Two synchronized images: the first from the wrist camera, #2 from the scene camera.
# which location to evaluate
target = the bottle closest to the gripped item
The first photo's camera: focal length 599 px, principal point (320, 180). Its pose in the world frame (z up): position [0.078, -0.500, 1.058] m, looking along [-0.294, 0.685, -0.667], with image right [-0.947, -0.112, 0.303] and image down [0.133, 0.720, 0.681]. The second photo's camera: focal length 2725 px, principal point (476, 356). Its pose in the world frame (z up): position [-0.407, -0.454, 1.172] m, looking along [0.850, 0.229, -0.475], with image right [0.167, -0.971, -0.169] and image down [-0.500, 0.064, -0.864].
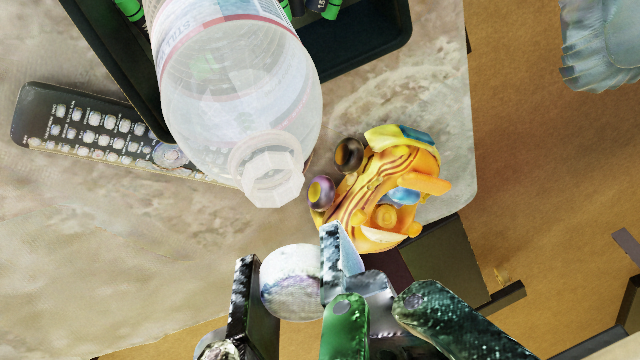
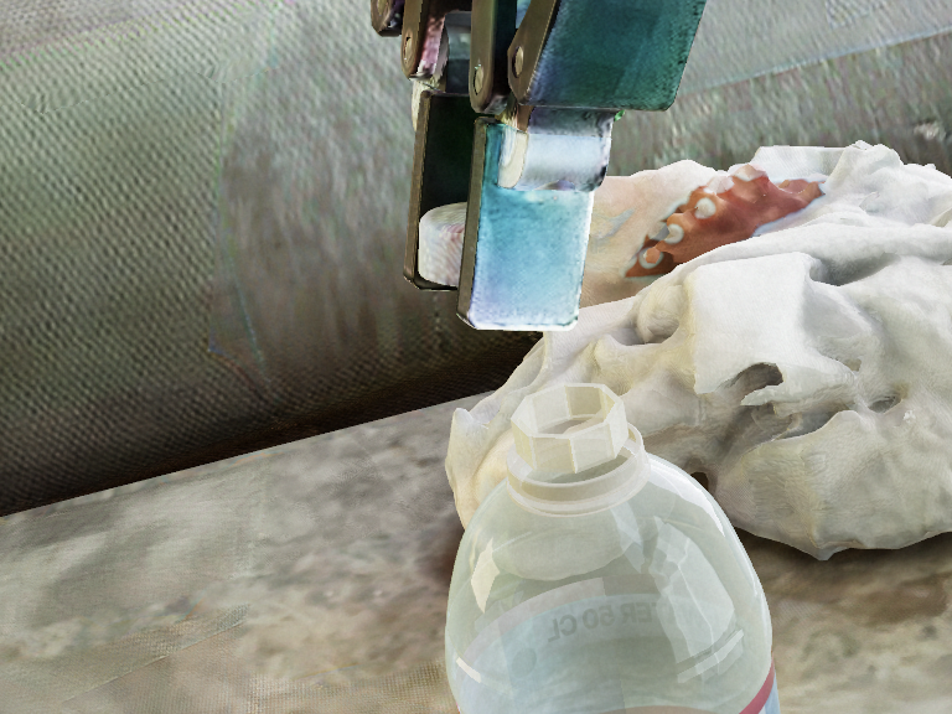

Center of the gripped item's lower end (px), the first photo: (300, 272)
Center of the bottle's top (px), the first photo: (275, 187)
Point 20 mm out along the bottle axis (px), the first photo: (290, 229)
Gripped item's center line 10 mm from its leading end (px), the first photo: (301, 295)
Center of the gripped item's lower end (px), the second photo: (491, 271)
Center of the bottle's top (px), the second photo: (566, 409)
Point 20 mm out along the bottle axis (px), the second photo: (550, 318)
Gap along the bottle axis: 31.2 mm
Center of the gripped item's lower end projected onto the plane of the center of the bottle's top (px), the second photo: (518, 415)
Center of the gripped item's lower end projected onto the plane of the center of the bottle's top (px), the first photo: (276, 205)
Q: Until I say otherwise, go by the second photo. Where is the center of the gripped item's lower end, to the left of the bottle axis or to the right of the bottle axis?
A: Left
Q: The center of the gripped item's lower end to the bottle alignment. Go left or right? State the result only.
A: Right
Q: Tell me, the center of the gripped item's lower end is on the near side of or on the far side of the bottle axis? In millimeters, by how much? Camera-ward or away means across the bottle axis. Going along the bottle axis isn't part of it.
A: Far side, 1.3 mm
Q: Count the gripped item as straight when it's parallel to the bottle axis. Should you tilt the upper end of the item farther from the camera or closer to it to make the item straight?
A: closer
